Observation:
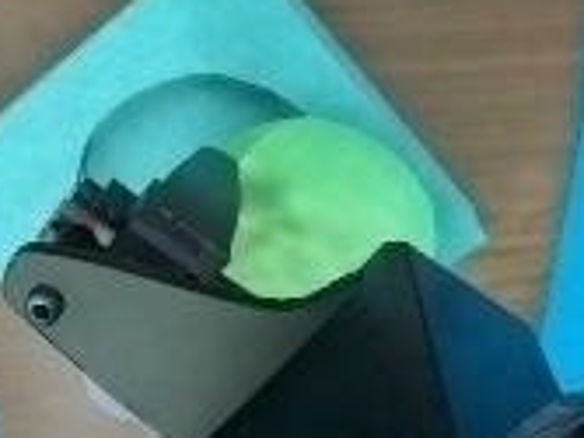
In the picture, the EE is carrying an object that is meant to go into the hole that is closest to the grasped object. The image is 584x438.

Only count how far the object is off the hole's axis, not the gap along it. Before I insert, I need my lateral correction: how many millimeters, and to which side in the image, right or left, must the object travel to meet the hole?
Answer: 21.9 mm, left
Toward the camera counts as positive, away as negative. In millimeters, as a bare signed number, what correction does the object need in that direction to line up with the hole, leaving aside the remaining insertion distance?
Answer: 4.0
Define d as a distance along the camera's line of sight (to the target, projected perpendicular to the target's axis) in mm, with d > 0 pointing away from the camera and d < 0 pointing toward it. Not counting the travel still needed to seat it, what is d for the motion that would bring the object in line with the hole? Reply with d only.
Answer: -4.0
